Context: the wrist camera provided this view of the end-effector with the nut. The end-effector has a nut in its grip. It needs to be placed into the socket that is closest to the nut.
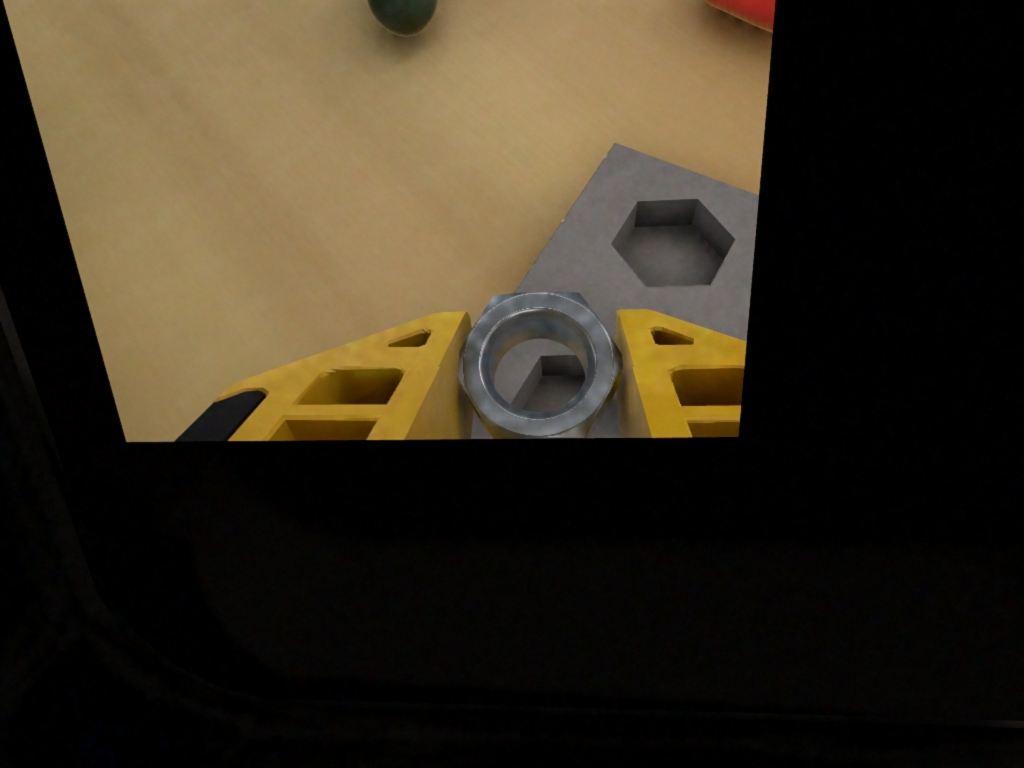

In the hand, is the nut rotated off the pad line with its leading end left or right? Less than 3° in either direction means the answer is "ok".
ok
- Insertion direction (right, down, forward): [0.07, 0.44, 0.90]
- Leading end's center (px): (540, 384)
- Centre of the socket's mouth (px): (575, 406)
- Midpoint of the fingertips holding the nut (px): (540, 335)
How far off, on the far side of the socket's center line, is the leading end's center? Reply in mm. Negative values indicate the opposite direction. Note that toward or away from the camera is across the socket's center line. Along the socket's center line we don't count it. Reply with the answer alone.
-9.1
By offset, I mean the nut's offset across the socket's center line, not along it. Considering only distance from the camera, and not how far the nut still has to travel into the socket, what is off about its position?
It is too close to the camera
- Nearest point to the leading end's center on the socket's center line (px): (577, 333)
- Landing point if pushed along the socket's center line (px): (545, 449)
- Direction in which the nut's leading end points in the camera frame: [0.07, 0.28, 0.96]
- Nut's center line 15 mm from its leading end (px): (536, 354)
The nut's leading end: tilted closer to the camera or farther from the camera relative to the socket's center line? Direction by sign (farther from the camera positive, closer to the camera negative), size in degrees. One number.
10
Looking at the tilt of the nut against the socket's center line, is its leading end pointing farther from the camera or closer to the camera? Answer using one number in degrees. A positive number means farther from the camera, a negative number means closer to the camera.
10
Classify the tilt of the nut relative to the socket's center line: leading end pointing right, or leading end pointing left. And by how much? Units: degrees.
0°
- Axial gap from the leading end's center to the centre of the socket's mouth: 29.2 mm
